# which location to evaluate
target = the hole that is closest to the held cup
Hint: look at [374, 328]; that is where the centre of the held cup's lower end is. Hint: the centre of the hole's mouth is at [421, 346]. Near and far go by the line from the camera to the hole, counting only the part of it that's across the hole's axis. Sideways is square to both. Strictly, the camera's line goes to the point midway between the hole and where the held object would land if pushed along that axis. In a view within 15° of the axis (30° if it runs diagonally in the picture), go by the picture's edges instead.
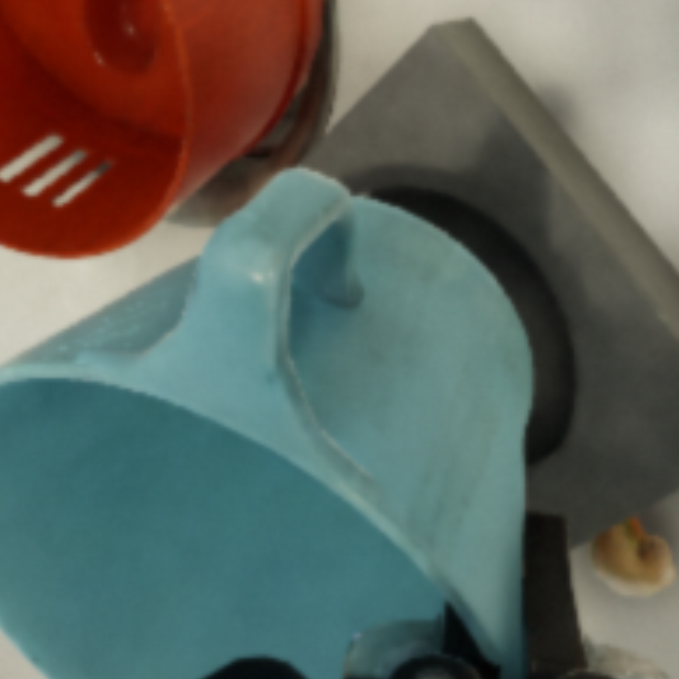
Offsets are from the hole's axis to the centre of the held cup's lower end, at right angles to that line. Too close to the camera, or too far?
Too close.
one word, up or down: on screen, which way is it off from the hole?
up
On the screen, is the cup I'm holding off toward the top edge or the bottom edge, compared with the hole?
top
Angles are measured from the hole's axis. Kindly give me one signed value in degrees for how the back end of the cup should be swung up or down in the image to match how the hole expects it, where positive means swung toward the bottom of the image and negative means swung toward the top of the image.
-19°
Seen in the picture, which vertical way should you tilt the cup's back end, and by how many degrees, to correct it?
Up, 19°
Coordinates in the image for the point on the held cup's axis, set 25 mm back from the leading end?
[319, 420]
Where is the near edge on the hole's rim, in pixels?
[538, 264]
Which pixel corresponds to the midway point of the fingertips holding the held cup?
[508, 564]
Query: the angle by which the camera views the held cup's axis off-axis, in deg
49
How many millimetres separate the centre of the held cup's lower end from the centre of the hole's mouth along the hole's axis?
20.1 mm
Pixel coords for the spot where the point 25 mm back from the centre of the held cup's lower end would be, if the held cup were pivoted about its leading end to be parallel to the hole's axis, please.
[299, 378]
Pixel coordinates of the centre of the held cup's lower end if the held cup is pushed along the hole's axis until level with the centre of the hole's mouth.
[422, 295]
